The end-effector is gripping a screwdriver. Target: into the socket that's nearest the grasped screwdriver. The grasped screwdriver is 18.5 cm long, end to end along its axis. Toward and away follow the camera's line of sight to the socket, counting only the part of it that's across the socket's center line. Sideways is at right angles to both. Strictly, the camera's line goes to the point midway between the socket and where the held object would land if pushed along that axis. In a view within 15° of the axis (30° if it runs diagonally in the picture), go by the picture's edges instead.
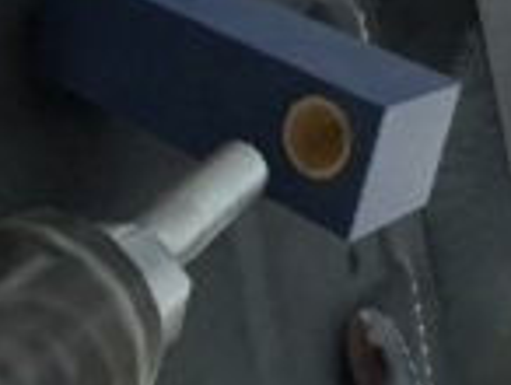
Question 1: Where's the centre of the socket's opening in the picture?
(316, 137)

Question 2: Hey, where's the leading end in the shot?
(243, 165)

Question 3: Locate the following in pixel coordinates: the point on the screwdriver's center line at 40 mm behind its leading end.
(46, 334)

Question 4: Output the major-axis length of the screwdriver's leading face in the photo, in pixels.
59 px

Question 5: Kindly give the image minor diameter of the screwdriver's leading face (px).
45 px

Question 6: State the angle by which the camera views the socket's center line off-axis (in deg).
33 degrees

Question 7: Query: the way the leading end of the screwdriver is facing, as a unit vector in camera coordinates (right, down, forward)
[0.46, -0.22, 0.86]

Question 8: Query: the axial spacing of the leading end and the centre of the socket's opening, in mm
14.9 mm

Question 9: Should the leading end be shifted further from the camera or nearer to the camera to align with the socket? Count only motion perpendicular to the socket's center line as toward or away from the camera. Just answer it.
nearer

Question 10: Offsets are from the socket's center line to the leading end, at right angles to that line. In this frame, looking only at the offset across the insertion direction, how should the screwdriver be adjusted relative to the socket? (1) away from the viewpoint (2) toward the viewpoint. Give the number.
2
